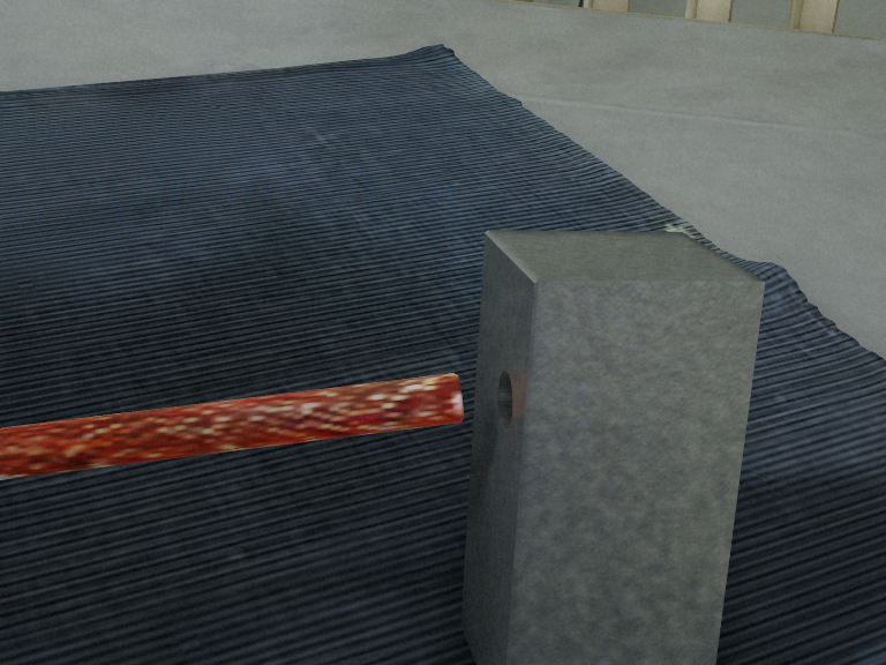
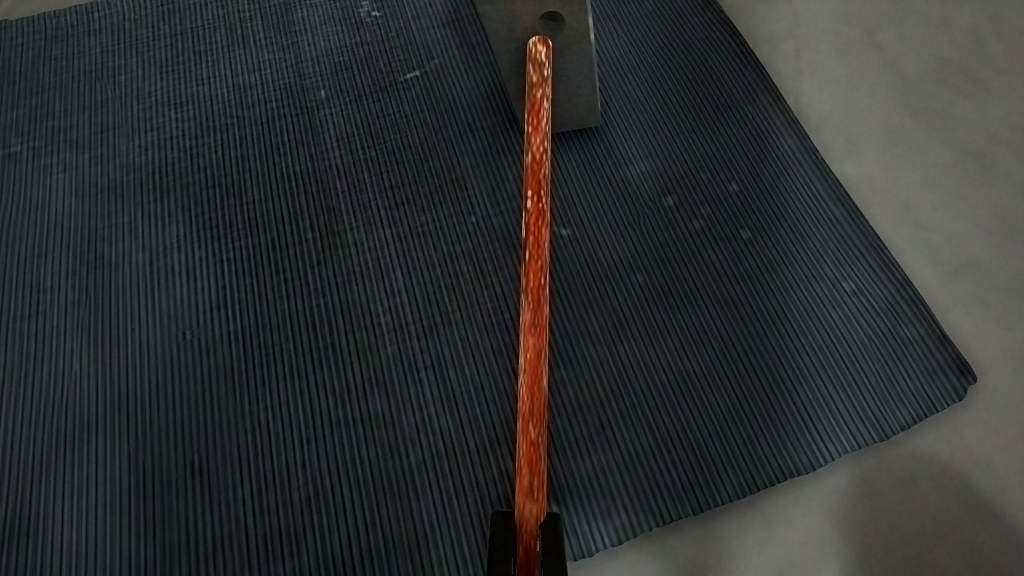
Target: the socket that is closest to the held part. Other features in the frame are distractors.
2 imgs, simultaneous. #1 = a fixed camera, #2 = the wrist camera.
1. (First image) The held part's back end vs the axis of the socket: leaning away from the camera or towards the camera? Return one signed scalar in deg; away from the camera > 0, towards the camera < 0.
+5
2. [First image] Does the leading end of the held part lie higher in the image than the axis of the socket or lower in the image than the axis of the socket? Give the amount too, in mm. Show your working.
Leading end at [459, 397], socket at [505, 401]
Gap along the axis ≈ 7.0 mm
Pushed straight in, it lands at [499, 396]
Its miss has a component of 4.2 px up in the image
Scale that way ≈ 5.84 px/mm
Offset = 4.2 / 5.84 = 0.7 mm
=> 0.7 mm higher
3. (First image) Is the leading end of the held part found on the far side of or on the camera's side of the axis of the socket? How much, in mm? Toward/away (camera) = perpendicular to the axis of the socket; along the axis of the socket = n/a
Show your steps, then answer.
The first image: leading end at [459, 397], socket at [505, 401]
The second image: leading end at [539, 44], socket at [550, 24]
Let g be the gap along the axis, d the offset away from the first image's camera, and s the offset downward in the first image
s ≈ -0.7 mm
In the first image it looks 7.8 mm out along the axis: 0.97 g + 0.24 d = 7.8
In the second image it looks -4.1 mm across the axis (right is positive): -0.87 d + 0.5 s = -4.1
Solving: g = 7.0 mm, d = 4.3 mm
=> 4.3 mm to the far side
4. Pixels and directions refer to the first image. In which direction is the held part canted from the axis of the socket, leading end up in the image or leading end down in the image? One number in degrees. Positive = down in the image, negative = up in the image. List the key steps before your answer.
Leading end at [459, 397]
50 mm back along its center line: [166, 433]
If it were straight, that would be at [161, 402]
The difference has a component of 31.8 px down in the image
At about 6.03 px/mm, that's 31.8 / 6.03 = 5.3 mm
Its back end leans asin(5.3 / 50) = 6° that way, so its leading end points up in the image
=> -6
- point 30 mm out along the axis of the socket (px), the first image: [328, 403]
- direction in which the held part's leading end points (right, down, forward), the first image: [0.99, -0.12, 0.10]
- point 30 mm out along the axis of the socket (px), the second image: [552, 91]
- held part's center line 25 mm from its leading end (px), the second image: [538, 108]
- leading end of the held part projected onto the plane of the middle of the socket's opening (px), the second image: [539, 29]
